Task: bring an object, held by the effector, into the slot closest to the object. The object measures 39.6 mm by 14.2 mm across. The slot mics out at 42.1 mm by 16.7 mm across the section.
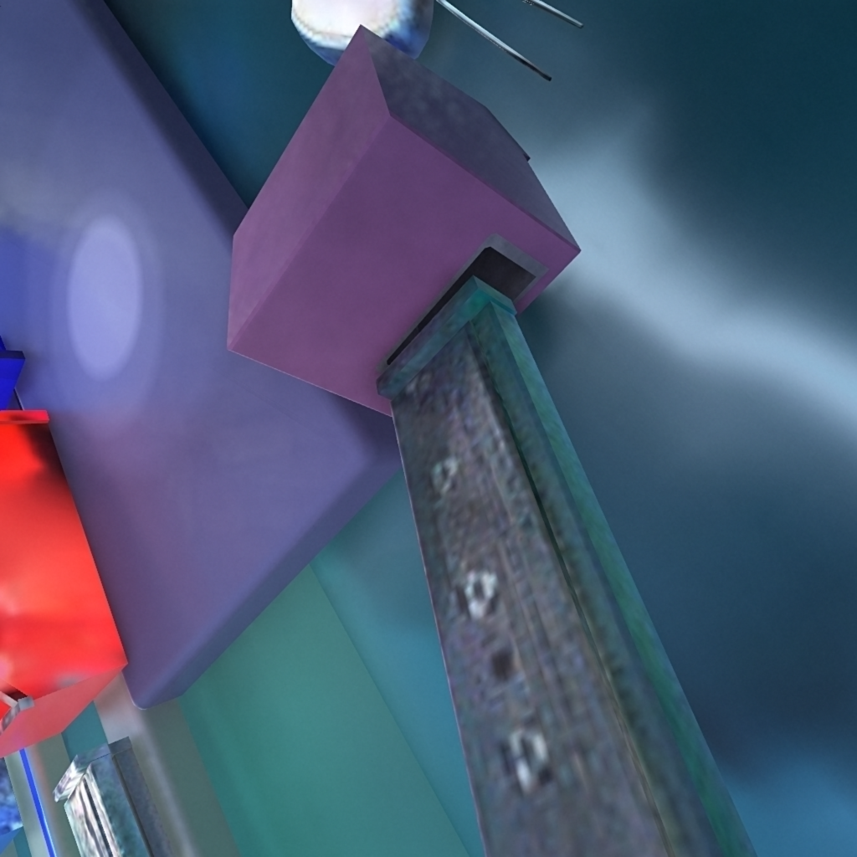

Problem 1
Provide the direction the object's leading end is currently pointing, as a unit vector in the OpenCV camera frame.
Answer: [-0.19, -0.73, 0.66]
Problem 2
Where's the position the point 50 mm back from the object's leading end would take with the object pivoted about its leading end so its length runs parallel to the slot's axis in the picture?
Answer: [483, 492]
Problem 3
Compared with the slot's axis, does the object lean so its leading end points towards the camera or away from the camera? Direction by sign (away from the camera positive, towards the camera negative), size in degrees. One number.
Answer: -1
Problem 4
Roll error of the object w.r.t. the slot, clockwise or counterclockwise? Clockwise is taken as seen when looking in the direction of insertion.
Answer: Clockwise
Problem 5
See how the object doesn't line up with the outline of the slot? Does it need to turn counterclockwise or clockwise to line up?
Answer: counterclockwise
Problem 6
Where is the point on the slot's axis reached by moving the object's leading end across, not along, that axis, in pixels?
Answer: [459, 325]
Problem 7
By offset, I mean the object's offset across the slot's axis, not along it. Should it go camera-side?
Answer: Yes.
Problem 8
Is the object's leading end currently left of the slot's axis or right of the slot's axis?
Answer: Left
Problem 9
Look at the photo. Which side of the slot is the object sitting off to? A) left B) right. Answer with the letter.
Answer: A
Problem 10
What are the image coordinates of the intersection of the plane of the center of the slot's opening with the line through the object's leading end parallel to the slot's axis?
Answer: [438, 336]
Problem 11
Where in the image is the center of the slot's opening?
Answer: [457, 321]
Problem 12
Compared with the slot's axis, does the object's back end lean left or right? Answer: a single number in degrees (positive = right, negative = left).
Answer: +1
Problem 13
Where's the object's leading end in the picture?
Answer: [439, 340]
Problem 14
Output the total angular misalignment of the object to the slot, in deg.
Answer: 1 degree
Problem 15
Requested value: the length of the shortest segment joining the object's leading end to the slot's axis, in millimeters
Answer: 6.6 mm
